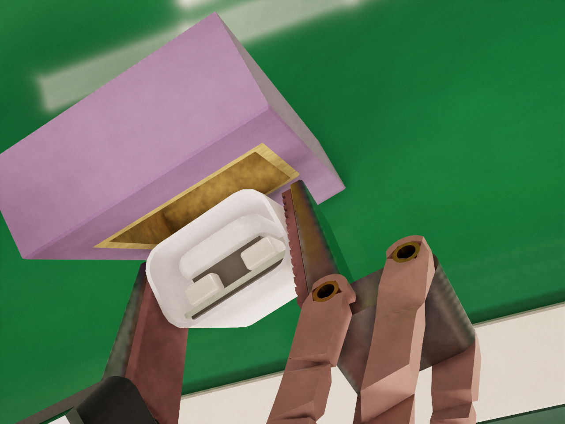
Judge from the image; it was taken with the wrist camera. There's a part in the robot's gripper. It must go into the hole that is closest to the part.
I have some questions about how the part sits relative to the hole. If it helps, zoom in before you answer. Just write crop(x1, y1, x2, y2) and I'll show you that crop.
crop(50, 100, 360, 410)
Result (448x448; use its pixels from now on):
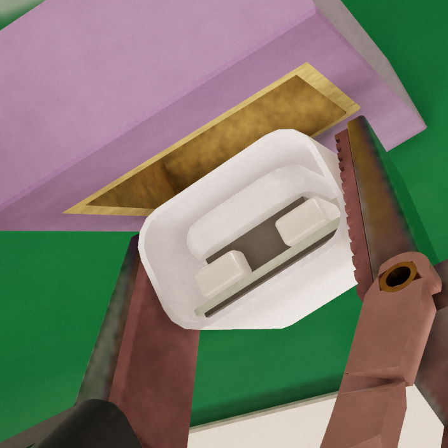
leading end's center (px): (254, 189)
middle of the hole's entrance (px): (232, 153)
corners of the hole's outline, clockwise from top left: (84, 205), (296, 74), (350, 112), (185, 211)
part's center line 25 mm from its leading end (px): (304, 284)
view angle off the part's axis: 70 degrees
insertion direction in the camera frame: [-0.48, -0.86, 0.18]
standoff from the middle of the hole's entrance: 6.9 mm
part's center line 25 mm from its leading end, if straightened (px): (306, 285)
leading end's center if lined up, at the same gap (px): (246, 180)
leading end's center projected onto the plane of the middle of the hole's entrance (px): (241, 163)

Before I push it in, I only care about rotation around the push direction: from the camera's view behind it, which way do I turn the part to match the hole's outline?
Clockwise

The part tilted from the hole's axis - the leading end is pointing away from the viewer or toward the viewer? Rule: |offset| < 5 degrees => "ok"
away

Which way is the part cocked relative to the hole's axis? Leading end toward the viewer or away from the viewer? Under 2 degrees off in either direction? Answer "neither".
away

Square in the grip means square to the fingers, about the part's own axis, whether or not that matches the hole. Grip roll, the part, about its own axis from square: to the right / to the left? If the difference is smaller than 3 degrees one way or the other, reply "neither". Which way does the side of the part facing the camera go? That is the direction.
neither

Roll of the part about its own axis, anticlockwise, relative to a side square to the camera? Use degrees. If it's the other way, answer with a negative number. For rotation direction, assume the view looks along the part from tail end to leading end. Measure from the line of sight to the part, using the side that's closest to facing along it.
17

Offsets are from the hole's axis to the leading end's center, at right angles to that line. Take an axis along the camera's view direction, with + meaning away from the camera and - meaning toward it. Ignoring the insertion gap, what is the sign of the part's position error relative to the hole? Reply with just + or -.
+

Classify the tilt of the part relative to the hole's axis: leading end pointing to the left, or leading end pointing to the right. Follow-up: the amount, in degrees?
0 degrees

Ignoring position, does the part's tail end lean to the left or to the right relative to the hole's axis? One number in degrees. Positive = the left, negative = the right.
0
